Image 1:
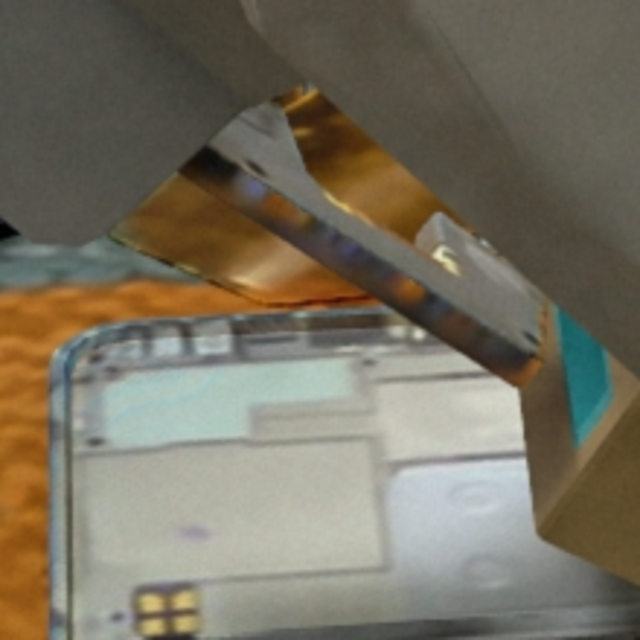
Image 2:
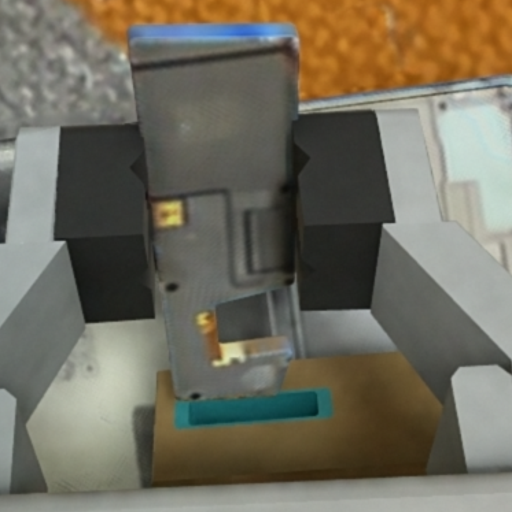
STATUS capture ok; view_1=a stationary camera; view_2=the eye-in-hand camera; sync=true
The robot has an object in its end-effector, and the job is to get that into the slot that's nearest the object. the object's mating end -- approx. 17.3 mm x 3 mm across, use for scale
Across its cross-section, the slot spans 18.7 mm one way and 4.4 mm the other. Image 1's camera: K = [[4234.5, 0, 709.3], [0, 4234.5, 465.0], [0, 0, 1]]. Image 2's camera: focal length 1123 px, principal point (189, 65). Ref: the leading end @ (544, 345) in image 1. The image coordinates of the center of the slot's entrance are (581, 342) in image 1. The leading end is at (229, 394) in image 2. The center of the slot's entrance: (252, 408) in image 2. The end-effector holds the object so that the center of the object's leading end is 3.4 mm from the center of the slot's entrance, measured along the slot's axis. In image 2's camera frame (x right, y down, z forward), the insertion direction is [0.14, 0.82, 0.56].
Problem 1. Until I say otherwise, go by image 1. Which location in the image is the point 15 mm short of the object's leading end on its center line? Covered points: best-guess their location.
(377, 235)

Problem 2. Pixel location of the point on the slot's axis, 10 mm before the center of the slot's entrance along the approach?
(466, 285)

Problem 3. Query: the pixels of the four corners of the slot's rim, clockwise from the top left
(587, 254), (608, 389), (575, 433), (556, 297)

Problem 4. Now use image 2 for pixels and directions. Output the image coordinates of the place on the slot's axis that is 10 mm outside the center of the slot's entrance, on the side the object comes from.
(245, 362)

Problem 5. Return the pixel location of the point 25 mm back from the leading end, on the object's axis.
(226, 280)

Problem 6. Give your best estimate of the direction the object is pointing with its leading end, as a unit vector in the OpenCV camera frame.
[0.04, 0.77, 0.63]

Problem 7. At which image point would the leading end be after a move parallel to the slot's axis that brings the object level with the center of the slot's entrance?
(232, 409)

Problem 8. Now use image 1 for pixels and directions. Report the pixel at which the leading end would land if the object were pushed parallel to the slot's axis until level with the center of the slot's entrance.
(584, 364)

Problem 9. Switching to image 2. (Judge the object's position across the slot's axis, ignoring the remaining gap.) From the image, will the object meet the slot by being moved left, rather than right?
No

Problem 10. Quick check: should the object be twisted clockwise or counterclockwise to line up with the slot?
clockwise

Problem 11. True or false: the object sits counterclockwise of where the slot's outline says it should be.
True.

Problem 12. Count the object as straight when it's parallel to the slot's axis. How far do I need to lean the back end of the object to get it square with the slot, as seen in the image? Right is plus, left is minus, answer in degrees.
-5°

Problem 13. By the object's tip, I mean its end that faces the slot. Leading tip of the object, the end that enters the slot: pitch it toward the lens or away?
Toward the lens

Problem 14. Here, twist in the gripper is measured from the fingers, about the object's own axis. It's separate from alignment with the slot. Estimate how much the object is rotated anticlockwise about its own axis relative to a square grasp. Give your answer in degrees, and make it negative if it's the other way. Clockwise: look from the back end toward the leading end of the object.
+5

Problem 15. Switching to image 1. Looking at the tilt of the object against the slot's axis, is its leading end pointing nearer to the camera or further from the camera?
Nearer

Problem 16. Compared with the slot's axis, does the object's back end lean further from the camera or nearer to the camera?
Further
